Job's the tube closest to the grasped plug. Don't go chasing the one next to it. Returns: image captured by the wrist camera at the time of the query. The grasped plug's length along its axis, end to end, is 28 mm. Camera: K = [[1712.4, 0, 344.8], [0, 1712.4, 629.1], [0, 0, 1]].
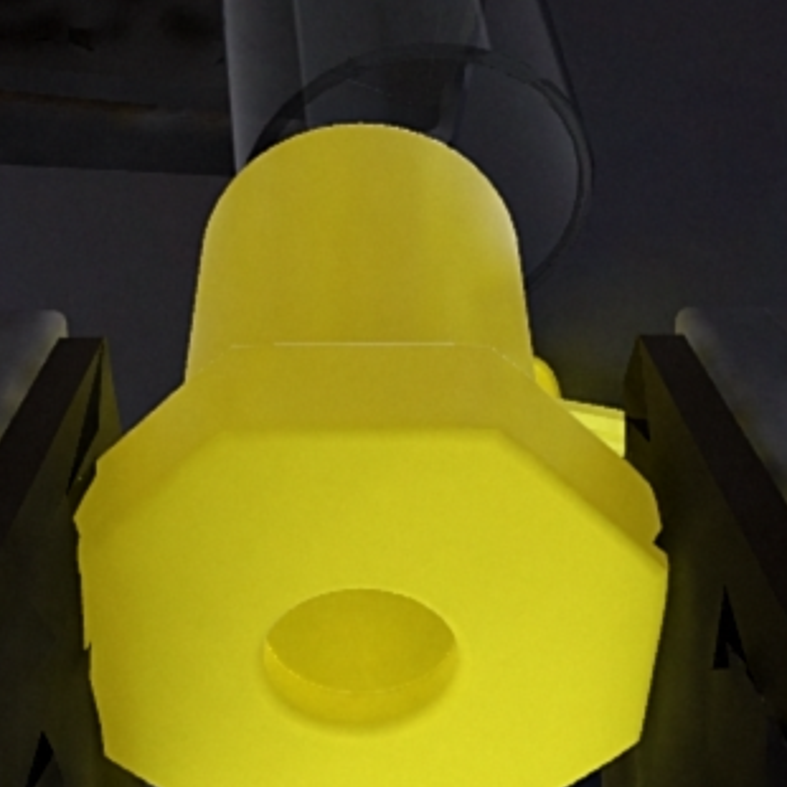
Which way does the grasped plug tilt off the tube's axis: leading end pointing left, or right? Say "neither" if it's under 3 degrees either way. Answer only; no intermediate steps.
right

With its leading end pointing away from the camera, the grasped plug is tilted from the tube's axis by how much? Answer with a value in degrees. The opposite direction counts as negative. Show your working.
If it were straight, the grasped plug would be seen about 40° from end-on
It's seen about 33° from end-on
Its back end leans 40 - 33 = 7° closer to the camera, so its leading end points farther from the camera
So: 7
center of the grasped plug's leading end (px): [360, 264]
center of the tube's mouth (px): [418, 206]
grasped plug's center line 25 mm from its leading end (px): [360, 603]
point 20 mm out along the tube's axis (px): [473, 484]
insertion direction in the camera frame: [-0.10, -0.78, 0.61]
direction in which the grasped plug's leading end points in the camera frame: [0.01, -0.70, 0.71]
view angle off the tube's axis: 39 degrees
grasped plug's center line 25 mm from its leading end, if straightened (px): [421, 653]
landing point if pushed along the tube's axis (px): [351, 210]
